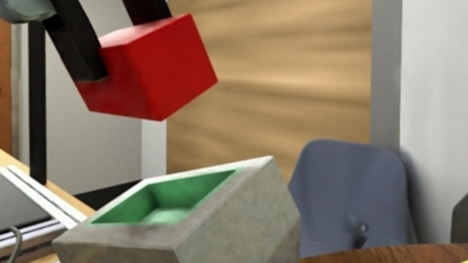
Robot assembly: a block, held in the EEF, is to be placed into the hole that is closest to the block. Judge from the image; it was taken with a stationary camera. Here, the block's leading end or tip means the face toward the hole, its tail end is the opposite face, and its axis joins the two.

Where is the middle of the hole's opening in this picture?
x=158, y=198

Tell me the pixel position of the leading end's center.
x=149, y=98

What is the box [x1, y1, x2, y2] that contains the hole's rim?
[89, 168, 237, 223]

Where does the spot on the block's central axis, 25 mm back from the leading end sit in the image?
x=123, y=43

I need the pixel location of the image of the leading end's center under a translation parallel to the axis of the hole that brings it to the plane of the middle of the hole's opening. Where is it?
x=185, y=178

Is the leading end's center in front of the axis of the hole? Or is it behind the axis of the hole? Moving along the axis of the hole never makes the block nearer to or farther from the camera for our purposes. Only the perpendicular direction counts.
Behind

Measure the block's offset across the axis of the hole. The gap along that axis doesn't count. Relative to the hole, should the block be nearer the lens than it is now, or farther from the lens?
Nearer

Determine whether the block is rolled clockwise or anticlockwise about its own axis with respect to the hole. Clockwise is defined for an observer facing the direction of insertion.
Clockwise

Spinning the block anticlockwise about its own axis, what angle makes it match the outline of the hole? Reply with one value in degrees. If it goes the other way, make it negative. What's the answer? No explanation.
+8.6

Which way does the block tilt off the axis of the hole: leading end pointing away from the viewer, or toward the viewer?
Away

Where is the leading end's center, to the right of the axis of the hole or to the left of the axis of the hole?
Right

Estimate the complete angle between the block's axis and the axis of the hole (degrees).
16.6°
